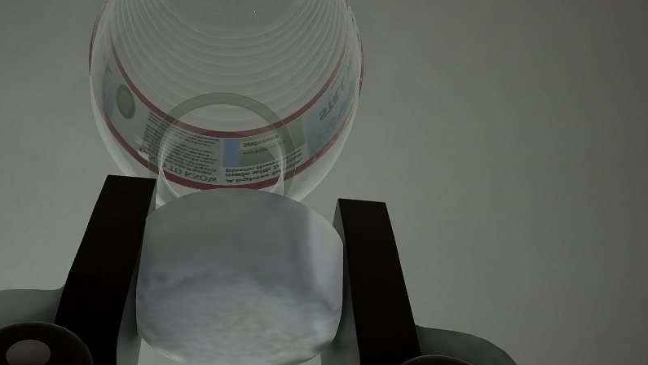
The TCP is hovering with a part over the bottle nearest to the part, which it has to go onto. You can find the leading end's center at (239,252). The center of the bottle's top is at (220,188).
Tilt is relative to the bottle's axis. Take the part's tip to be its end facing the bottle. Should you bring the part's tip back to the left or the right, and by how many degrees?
The left, 2°

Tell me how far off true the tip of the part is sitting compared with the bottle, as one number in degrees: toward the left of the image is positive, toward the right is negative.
-2°

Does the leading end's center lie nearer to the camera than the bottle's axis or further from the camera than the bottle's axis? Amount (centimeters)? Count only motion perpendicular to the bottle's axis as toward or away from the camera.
0.94 cm nearer

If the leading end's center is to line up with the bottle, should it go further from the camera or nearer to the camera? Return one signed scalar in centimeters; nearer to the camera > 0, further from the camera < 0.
-0.94

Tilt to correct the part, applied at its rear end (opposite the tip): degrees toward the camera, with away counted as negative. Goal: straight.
22°

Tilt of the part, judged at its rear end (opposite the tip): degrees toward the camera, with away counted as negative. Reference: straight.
-22°

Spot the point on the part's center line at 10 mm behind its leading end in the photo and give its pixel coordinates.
(235,316)

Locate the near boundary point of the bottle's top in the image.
(222,130)

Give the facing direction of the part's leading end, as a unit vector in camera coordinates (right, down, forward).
[0.05, -0.78, 0.62]

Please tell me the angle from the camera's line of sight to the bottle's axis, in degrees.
28

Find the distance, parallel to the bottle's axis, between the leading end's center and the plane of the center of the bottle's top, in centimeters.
3.62 cm

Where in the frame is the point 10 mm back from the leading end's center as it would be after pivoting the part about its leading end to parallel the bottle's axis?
(238,295)

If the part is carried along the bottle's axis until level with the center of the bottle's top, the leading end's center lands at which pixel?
(240,140)

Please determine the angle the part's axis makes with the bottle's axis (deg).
22
